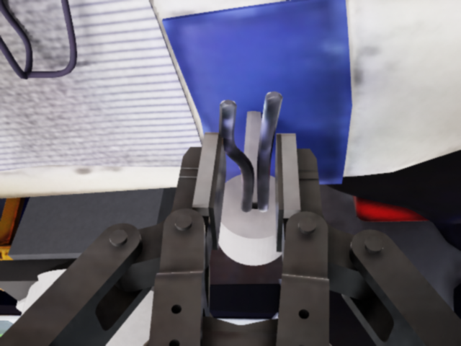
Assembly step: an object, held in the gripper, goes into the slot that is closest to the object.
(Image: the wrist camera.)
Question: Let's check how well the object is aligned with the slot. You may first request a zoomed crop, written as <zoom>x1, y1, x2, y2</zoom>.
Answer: <zoom>210, 140, 330, 260</zoom>
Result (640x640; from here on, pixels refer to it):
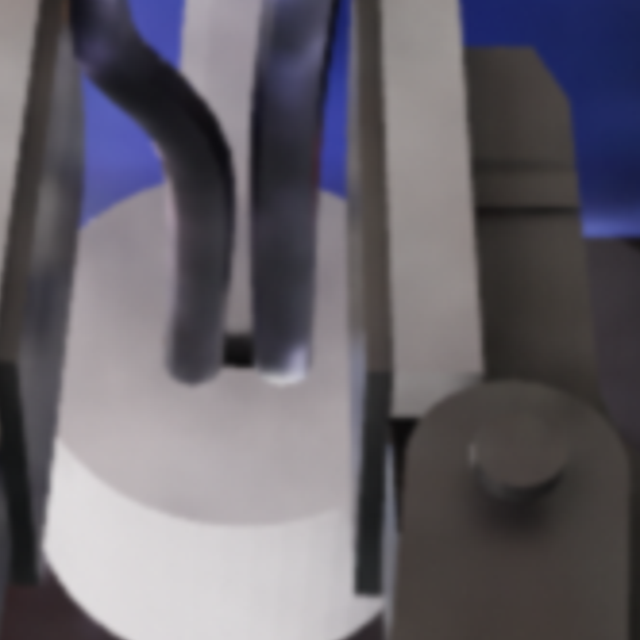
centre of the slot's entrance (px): (238, 342)
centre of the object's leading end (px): (237, 373)
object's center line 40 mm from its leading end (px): (254, 90)
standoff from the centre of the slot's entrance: 8.4 mm
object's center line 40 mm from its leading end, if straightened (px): (255, 71)
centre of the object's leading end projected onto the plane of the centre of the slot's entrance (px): (233, 425)
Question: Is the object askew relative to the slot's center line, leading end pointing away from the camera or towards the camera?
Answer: away
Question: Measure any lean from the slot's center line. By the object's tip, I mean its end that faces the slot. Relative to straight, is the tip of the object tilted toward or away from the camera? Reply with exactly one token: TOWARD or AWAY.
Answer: AWAY
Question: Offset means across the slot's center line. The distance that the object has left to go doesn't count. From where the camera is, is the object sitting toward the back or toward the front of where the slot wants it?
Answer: front
